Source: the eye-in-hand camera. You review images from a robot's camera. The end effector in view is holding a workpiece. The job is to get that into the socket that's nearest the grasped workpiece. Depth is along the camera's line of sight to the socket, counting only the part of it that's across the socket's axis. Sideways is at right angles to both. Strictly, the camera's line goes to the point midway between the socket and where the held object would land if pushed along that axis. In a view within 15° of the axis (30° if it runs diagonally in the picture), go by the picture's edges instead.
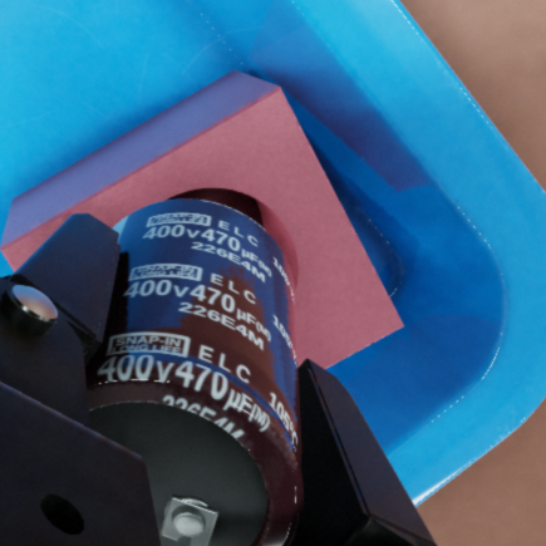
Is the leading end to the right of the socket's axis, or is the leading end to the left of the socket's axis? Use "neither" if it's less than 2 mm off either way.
Left
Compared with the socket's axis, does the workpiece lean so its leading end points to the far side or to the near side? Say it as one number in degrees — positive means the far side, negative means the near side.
-3
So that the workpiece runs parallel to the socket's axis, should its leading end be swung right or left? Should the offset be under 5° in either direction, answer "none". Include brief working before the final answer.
Leading end at [190, 290]
30 mm back along its center line: [168, 406]
If it were straight, that would be at [226, 371]
The difference has a component of 68.4 px left
At about 8.2 px/mm, that's 68.4 / 8.2 = 8.3 mm
Its tail end leans asin(8.3 / 30) = 16° that way, so its leading end points right
=> Left
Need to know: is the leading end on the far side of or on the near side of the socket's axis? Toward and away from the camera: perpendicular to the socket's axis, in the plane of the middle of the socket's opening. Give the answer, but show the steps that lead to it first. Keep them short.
Leading end at [190, 290], socket at [208, 276]
Gap along the axis ≈ 19.5 mm
Pushed straight in, it lands at [174, 254]
Its miss has a component of 35.1 px to the near side
Scale that way ≈ 5.31 px/mm
Offset = 35.1 / 5.31 = 6.6 mm
=> Near side
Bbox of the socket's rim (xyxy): [118, 187, 298, 360]
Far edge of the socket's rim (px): [245, 351]
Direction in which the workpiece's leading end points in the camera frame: [0.18, -0.40, 0.90]
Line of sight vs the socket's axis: 20°
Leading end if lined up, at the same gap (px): [229, 315]
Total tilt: 16°
